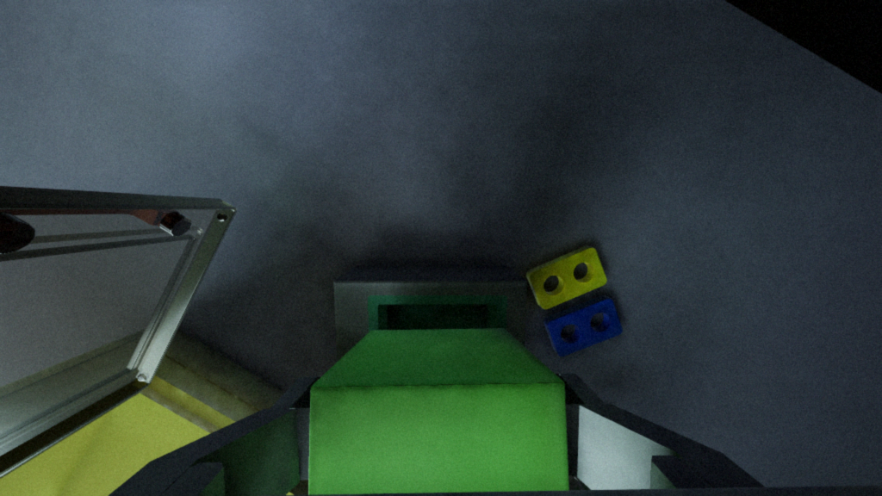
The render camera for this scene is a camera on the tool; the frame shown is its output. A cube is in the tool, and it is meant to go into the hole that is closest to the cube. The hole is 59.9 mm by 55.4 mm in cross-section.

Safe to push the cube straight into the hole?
Not yet. Swing the cube's tail end 11.4° farther from the camera, pivoting on its leading end. Shift the cube 3.8 mm closer to the camera. Then slide it straight in.
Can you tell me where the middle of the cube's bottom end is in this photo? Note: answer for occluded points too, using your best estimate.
(438, 392)
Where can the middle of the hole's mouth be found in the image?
(437, 356)
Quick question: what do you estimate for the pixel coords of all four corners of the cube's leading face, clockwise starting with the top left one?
(370, 329), (504, 327), (508, 457), (369, 460)
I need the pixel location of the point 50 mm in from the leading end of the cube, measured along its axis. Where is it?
(439, 474)
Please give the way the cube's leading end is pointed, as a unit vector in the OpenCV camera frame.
[-0.01, 0.07, 1.00]
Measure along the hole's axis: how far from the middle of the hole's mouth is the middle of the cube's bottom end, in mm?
24.4 mm
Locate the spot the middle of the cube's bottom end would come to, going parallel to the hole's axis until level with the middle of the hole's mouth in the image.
(437, 363)
